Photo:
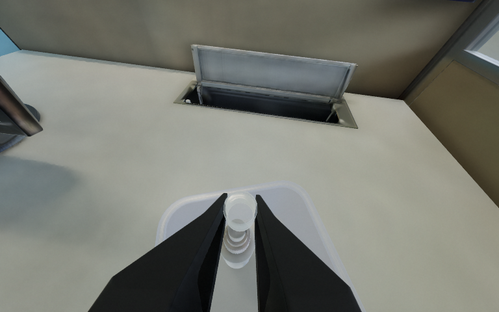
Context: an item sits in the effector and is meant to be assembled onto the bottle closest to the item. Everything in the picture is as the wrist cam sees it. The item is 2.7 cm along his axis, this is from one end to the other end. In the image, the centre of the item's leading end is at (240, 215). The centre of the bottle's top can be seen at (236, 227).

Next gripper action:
Tilt the item's top 6.6° away from the camera, pivoting on its lower end. Shift the item 3 mm left and 8 mm towards the camera. Then push it straight on.

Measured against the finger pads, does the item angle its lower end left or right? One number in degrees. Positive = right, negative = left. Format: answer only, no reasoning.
-0.4
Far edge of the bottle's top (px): (237, 218)
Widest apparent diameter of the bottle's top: 20 px
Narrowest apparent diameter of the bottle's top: 18 px
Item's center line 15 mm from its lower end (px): (240, 211)
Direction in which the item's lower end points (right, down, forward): [-0.05, 0.54, 0.84]
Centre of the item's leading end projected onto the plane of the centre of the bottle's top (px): (240, 216)
